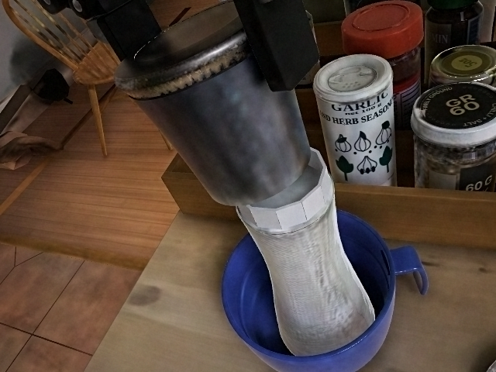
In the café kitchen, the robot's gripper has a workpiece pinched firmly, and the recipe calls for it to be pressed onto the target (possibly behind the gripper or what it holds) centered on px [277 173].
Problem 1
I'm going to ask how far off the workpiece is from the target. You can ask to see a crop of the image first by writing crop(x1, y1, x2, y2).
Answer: crop(50, 40, 320, 310)
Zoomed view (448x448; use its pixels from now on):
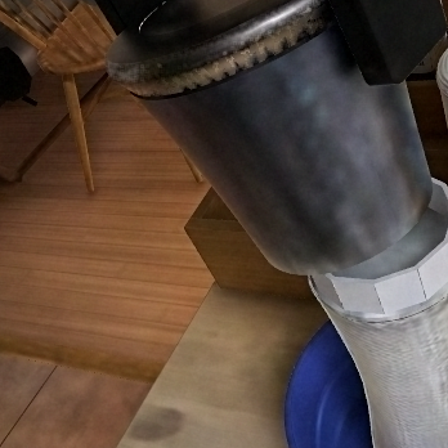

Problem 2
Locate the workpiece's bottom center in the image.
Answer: (345, 212)

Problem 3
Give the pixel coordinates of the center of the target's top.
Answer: (376, 221)

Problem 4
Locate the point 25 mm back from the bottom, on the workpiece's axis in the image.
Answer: (306, 132)

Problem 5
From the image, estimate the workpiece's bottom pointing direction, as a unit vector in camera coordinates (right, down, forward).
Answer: [0.39, 0.74, 0.54]

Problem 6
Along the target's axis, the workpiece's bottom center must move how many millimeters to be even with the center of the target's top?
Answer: 7.6 mm

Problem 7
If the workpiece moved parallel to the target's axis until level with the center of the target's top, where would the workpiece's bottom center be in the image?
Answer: (352, 232)

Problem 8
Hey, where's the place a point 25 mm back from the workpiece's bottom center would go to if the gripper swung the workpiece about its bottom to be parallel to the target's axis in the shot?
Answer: (317, 137)

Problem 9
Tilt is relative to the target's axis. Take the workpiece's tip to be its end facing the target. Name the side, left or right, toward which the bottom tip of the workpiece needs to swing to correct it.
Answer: left

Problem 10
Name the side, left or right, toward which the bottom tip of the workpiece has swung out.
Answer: right

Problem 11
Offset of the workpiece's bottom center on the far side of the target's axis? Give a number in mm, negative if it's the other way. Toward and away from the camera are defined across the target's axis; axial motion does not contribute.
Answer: -0.7

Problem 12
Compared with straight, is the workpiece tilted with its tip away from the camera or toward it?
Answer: It's tilted with its tip toward the camera.

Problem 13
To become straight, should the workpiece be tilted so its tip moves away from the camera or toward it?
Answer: It should be tilted so its tip moves away from the camera.
